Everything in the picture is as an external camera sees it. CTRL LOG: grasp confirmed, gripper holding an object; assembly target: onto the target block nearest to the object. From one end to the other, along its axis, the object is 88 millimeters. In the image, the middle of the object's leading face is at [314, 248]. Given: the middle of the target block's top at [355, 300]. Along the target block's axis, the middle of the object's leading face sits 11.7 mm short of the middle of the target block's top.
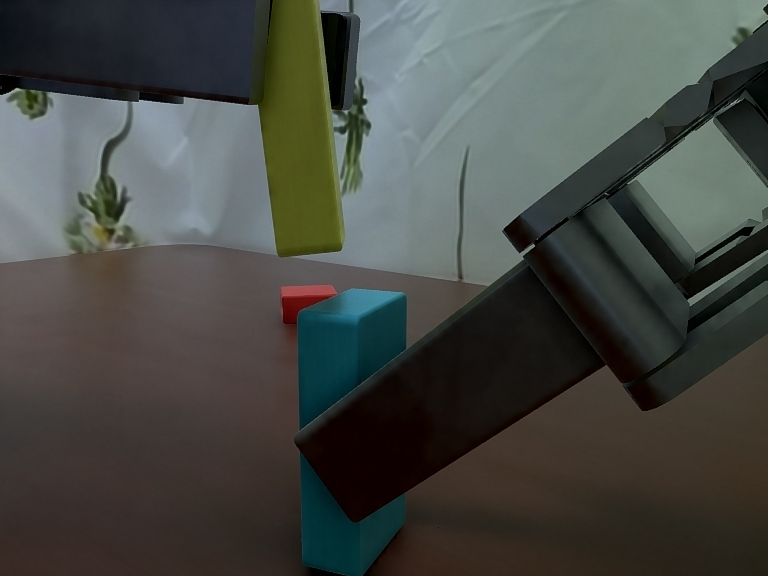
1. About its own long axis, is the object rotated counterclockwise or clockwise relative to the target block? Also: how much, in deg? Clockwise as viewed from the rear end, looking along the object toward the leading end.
24 deg counterclockwise
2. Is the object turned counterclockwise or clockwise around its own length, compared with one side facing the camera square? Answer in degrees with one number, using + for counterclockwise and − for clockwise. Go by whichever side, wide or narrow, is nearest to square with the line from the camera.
-4
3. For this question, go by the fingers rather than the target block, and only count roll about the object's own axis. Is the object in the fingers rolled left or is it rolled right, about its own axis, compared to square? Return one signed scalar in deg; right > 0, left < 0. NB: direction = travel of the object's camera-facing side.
25
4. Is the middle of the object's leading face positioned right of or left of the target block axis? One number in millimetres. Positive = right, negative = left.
-9
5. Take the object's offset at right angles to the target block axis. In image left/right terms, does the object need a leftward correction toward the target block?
No
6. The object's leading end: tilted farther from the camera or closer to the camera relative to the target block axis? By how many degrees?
2 deg closer
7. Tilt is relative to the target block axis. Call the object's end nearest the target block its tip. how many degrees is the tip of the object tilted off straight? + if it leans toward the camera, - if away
+2°
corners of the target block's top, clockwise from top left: [295, 310], [351, 287], [408, 291], [359, 316]
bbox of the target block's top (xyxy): [295, 287, 408, 316]
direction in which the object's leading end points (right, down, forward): [0.10, 0.98, 0.16]
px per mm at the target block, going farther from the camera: 0.9
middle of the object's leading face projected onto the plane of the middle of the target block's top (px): [315, 300]
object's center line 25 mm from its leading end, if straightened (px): [311, 131]
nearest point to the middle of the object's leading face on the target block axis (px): [354, 248]
